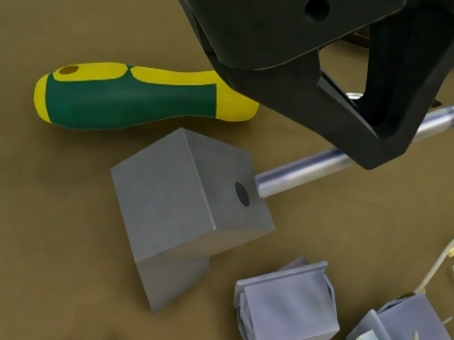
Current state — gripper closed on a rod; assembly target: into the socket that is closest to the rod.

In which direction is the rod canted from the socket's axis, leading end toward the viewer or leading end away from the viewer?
Toward

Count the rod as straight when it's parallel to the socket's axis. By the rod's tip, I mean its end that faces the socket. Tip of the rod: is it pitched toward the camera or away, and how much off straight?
Toward, 24°

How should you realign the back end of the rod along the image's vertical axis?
Tilt it up

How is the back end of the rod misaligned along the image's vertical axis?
Tilted down

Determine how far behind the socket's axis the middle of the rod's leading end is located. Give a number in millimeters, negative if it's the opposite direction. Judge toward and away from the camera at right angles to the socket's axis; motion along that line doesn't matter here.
+0.4

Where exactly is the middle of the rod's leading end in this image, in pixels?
(256, 187)

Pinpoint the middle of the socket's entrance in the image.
(242, 194)

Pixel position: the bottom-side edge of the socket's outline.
(248, 207)

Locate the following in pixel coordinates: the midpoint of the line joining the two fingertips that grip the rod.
(377, 148)

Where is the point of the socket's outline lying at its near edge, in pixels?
(237, 196)

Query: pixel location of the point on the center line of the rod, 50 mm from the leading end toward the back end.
(403, 134)

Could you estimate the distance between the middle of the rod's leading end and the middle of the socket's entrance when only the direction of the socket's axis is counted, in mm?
4.7 mm

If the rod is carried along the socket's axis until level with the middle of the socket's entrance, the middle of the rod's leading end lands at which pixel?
(242, 193)

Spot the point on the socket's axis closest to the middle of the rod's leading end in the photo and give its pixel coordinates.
(255, 188)

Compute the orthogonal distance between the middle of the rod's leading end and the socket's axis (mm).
0.4 mm
